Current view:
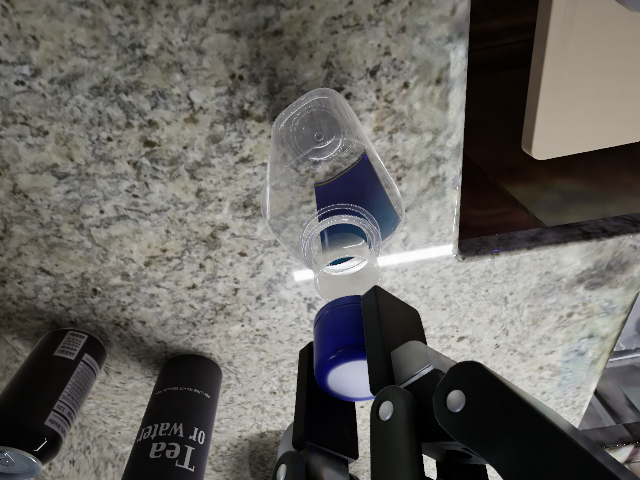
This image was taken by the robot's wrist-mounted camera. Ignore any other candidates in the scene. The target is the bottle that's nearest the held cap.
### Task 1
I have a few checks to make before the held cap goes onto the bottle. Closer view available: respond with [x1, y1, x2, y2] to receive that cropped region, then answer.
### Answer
[260, 190, 480, 410]
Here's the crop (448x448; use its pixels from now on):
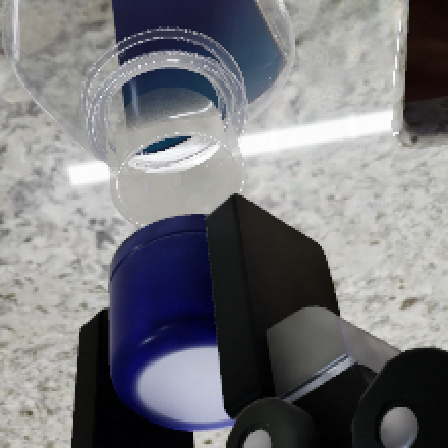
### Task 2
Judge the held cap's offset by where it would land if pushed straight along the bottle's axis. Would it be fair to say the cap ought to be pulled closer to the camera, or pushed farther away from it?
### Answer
pulled
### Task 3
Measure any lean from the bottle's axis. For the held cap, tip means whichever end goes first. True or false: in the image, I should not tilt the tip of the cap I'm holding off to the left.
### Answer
False
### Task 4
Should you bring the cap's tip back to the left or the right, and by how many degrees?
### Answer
The left, 4°
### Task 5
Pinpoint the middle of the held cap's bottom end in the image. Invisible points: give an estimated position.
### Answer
(192, 273)
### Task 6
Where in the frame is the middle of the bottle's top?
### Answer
(178, 184)
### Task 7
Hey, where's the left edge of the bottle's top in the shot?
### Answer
(110, 197)
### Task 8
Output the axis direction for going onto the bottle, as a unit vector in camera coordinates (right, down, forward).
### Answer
[-0.07, -0.56, 0.83]
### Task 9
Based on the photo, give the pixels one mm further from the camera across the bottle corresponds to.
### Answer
4.2
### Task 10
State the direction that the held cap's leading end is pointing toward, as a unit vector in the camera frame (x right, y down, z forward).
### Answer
[-0.01, -0.58, 0.82]
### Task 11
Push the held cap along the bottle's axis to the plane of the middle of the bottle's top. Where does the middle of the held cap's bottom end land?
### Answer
(185, 241)
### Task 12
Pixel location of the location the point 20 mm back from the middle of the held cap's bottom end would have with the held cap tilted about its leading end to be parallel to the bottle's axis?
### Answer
(210, 366)
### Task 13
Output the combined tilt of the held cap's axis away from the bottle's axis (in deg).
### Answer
4°
